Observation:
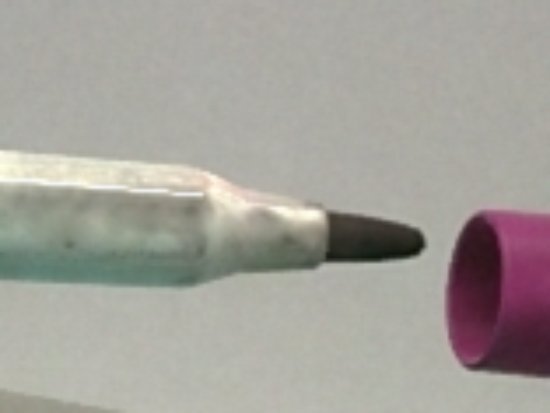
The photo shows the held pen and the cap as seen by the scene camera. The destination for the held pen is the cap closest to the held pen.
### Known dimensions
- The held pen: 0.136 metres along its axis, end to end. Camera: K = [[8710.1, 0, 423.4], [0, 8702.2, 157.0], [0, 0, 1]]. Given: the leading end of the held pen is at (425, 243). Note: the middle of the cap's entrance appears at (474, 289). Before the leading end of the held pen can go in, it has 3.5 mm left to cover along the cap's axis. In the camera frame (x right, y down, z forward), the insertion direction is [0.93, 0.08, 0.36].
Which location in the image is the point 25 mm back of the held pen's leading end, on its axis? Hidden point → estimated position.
(61, 220)

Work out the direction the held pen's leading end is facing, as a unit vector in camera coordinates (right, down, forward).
[0.95, 0.06, 0.31]

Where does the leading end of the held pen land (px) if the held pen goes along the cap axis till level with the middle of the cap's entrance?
(473, 247)

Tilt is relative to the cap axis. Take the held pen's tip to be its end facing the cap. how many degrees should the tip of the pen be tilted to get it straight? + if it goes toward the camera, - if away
-3.0°

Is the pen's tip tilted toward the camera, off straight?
Yes.

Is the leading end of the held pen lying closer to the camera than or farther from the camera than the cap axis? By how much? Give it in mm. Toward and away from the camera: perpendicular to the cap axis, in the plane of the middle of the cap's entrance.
farther, 0.8 mm

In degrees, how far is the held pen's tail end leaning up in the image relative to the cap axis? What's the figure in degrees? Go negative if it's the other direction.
-1.0

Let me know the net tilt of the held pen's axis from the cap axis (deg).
3.2°

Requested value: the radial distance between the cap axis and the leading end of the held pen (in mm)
2.9 mm
